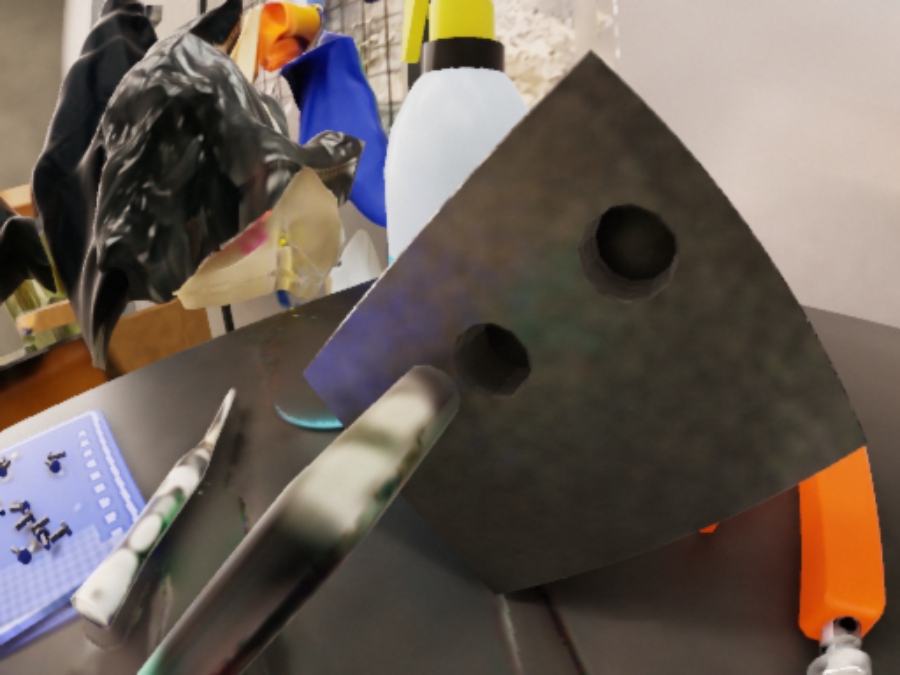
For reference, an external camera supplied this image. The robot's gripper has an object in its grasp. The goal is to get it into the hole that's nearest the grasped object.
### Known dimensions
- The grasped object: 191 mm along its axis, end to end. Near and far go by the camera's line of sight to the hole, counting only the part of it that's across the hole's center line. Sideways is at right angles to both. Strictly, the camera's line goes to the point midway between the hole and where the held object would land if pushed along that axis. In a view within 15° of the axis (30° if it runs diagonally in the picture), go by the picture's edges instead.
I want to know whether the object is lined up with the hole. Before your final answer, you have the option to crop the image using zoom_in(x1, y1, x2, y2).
zoom_in(250, 270, 620, 640)
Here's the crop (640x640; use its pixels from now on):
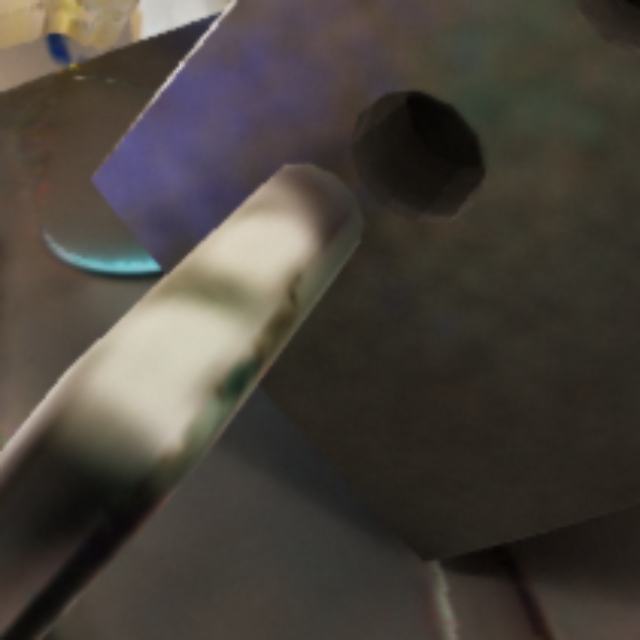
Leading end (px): (314, 210)

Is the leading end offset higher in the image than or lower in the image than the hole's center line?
Higher
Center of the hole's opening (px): (415, 159)
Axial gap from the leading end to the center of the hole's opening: 19 mm

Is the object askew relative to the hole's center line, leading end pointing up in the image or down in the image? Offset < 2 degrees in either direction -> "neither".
Up

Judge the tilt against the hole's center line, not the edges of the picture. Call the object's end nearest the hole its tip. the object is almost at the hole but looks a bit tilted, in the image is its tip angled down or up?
its tip is angled up.
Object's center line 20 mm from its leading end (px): (199, 336)
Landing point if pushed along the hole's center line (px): (396, 137)
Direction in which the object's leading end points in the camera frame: [0.44, -0.43, 0.79]
